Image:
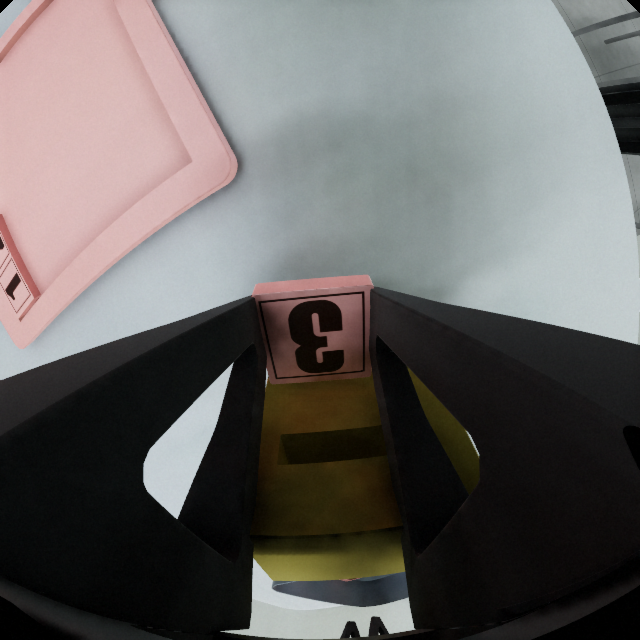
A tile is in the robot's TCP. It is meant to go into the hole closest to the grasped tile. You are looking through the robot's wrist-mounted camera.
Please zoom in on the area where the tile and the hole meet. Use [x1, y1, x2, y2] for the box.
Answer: [190, 200, 500, 510]
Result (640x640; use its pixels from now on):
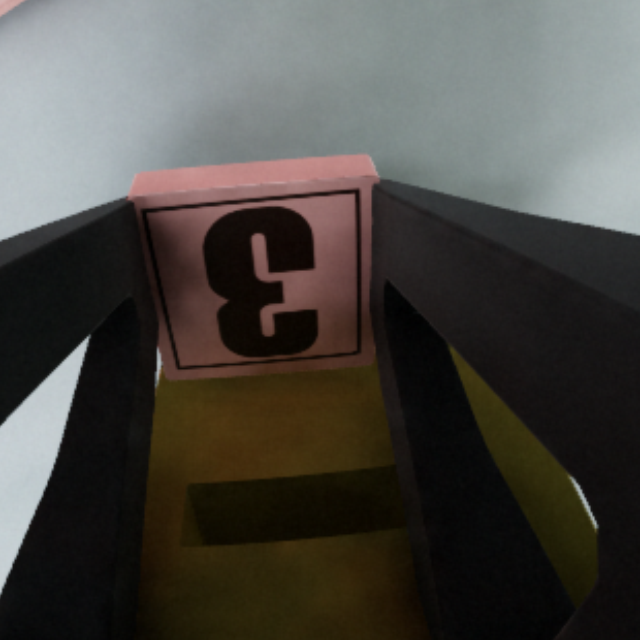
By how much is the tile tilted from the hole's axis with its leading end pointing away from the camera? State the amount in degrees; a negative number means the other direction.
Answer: 8
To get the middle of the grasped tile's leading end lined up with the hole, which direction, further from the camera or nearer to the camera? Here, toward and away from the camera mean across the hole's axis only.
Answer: nearer
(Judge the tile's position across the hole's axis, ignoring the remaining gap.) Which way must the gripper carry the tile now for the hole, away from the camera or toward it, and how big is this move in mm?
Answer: Toward the camera, 22 mm.
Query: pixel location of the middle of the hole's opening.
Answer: (317, 504)
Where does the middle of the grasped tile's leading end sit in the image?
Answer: (269, 358)
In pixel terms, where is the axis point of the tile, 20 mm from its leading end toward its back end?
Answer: (258, 243)
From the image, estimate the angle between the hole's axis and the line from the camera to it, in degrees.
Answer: 41
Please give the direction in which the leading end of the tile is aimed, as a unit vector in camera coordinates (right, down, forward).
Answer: [0.07, 0.84, 0.54]
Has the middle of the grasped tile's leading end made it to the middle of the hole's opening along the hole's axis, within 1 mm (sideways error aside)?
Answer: no
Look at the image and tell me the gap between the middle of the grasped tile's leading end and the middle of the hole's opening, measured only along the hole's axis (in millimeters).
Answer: 8
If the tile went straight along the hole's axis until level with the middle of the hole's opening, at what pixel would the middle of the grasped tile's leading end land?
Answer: (274, 400)
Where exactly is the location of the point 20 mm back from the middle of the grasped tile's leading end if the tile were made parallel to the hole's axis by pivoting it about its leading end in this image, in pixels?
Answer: (252, 234)
